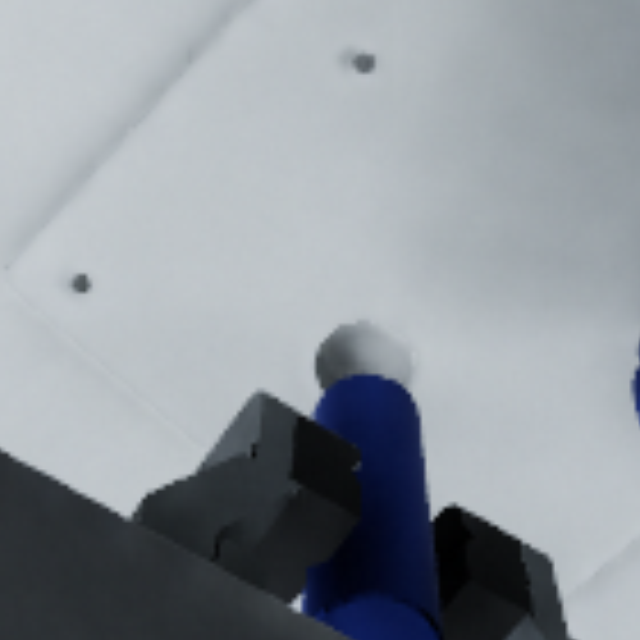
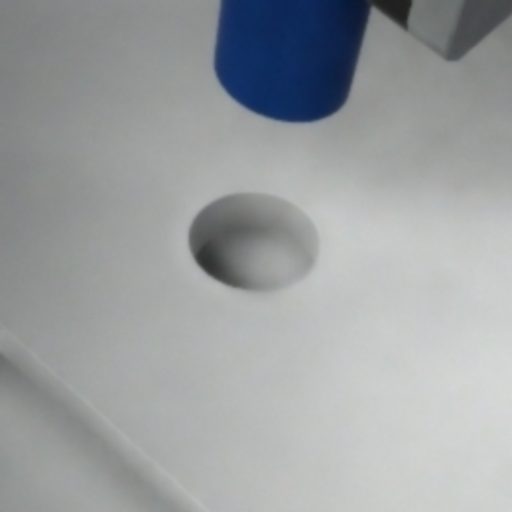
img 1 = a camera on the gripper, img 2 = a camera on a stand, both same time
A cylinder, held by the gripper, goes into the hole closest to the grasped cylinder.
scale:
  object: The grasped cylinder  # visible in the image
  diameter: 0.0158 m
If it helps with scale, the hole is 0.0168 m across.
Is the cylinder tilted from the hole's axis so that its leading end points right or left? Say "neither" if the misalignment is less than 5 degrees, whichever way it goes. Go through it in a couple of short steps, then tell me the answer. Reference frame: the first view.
Leading end at [366, 420]
30 mm back along its center line: [369, 547]
If it were straight, that would be at [341, 546]
The difference has a component of 27.8 px right
At about 8.13 px/mm, that's 27.8 / 8.13 = 3.4 mm
Its tail end leans asin(3.4 / 30) = 7° that way, so its leading end points left
Final answer: Left
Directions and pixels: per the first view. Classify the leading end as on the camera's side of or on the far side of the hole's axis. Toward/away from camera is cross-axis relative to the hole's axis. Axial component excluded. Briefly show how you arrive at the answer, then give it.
The first view: leading end at [366, 420], hole at [364, 368]
The second view: leading end at [283, 75], hole at [255, 239]
Let g be the gap along the axis, d the offset away from the first view's camera, and s the offset to the right in the first view
s ≈ 1.9 mm
In the first view it looks 7.3 mm out along the axis: 0.47 g + 0.88 d - 0.01 s = 7.3
In the second view it looks 19.7 mm out along the axis: 0.63 g - 0.75 d - 0.2 s = 19.7
Solving: g = 25.5 mm, d = -5.3 mm
Final answer: Camera's side
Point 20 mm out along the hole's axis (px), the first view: [351, 430]
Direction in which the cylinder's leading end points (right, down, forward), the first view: [-0.05, -0.30, 0.95]
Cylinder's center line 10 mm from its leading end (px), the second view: [295, 11]
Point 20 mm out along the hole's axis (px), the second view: [254, 135]
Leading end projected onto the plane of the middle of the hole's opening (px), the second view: [280, 213]
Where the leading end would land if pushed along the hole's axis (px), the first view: [381, 341]
